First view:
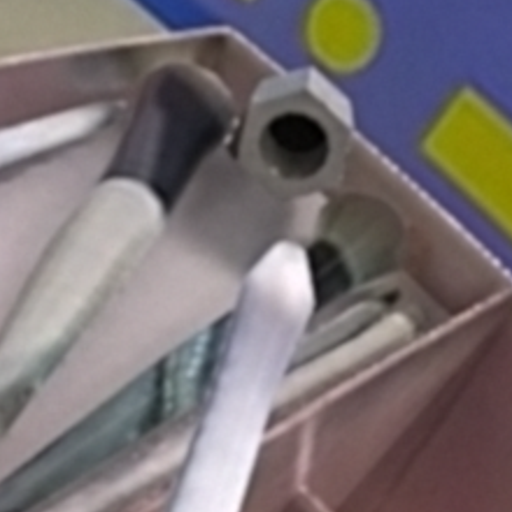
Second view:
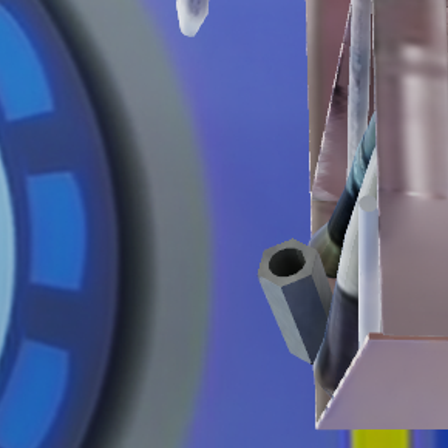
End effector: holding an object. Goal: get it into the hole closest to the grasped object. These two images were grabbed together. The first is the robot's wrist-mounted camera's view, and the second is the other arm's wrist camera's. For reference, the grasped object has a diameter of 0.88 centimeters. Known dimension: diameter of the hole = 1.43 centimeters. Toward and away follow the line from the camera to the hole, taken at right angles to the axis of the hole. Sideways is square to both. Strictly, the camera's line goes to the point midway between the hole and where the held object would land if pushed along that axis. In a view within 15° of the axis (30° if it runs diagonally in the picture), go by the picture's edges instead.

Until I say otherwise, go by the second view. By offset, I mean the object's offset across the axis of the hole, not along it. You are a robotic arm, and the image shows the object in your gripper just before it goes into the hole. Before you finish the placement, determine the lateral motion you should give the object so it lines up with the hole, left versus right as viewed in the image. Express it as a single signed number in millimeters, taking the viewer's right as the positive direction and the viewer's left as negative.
+3.0 mm
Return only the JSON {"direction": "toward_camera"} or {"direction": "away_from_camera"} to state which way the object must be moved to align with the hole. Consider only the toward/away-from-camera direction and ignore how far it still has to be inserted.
{"direction": "toward_camera"}
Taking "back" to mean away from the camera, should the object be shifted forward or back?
forward
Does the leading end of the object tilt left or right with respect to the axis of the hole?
left
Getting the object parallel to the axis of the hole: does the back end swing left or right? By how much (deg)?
28° left
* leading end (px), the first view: x=289, y=254
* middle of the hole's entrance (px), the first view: x=294, y=146
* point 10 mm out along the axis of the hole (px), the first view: x=292, y=154
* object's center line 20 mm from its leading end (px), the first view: x=249, y=372
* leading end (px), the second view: x=188, y=32
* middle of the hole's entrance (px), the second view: x=287, y=262
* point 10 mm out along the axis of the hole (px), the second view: x=279, y=243
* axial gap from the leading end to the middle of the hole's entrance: 94.6 mm
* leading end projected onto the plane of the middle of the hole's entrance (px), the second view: x=278, y=262
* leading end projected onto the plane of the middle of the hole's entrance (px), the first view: x=306, y=134
